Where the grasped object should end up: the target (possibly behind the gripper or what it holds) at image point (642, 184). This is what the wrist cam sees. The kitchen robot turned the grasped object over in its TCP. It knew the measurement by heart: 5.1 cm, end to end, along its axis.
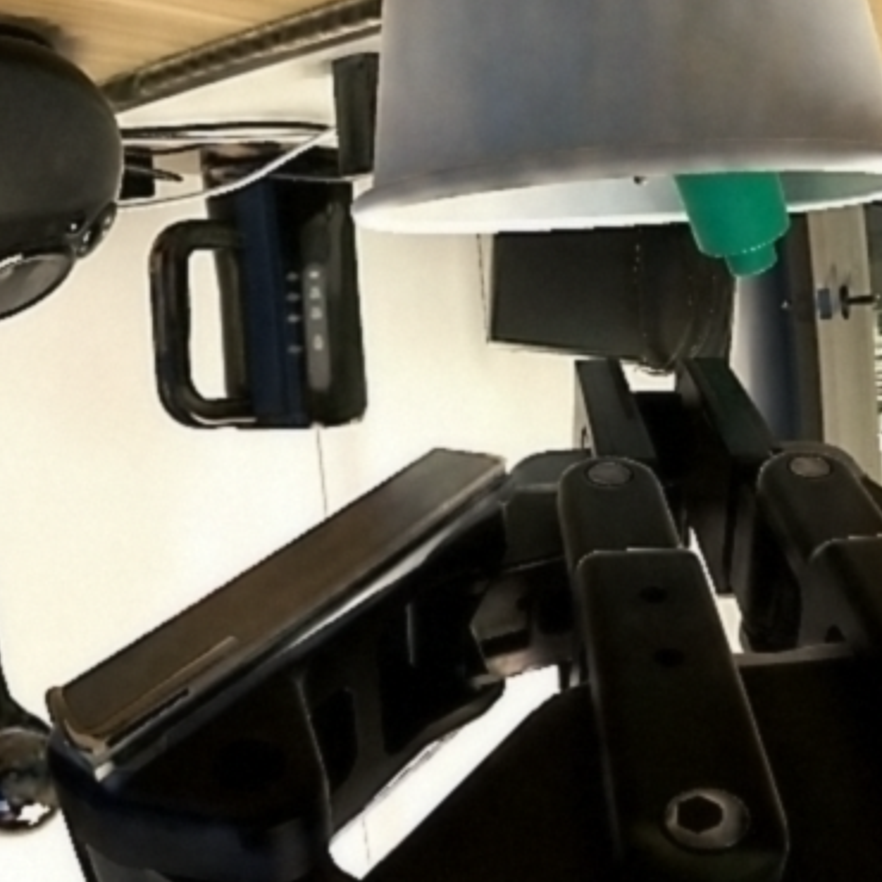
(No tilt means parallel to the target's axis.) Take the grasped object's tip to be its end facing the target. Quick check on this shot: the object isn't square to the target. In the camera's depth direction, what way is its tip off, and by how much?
Away from the camera, 4°

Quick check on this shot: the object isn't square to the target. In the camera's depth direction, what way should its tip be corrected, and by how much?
Toward the camera, 4°

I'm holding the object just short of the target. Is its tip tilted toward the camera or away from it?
Away from the camera.

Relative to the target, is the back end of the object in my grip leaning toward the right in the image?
No

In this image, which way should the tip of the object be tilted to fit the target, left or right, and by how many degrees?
Left, 3 degrees

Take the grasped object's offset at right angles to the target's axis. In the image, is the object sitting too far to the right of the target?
No
